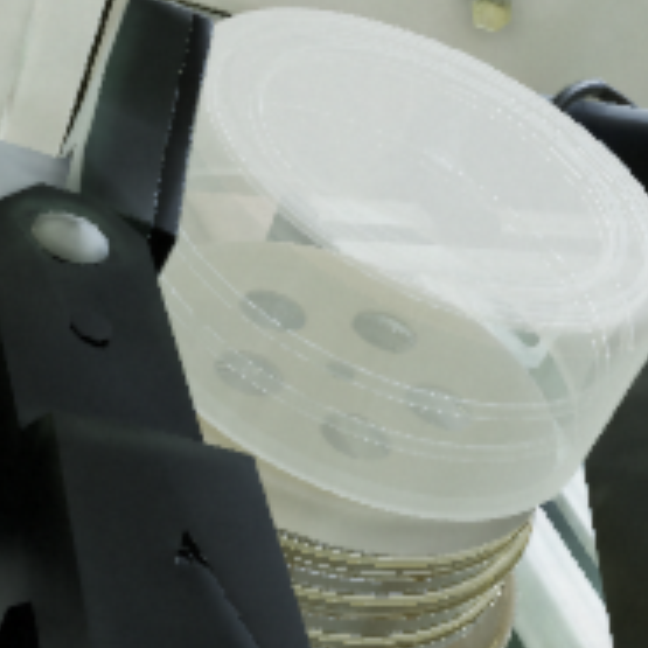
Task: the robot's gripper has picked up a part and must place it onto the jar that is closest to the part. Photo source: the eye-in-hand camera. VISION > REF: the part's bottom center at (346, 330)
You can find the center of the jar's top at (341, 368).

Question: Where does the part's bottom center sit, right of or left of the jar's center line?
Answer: Left
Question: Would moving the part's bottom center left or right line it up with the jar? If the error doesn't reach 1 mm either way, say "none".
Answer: none
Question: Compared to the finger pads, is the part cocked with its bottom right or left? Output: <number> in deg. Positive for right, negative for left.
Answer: 0.0
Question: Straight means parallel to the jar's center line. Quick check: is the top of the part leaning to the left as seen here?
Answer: No.
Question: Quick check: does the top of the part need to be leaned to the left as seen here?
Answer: Yes.
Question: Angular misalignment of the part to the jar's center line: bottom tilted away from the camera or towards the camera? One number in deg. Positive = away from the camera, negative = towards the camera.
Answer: 0.4
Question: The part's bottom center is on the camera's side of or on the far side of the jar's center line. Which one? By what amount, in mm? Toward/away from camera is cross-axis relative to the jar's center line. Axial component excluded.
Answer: Camera's side, 2 mm
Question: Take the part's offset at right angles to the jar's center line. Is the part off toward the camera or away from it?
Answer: toward
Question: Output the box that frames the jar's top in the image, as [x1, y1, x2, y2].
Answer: [118, 234, 559, 525]
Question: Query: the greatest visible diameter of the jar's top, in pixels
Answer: 466 px
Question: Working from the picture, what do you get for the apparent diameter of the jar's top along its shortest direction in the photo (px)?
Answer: 249 px
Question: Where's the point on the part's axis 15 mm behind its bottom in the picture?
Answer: (423, 188)
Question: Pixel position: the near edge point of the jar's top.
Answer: (292, 497)
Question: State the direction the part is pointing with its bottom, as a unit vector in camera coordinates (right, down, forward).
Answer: [-0.38, 0.79, 0.48]
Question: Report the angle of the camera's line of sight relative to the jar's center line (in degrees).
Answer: 57.8 degrees
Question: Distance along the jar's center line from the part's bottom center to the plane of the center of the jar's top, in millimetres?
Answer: 5 mm
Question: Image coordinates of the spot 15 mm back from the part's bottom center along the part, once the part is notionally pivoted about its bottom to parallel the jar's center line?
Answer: (404, 180)
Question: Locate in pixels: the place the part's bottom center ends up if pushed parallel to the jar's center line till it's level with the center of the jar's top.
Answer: (330, 374)
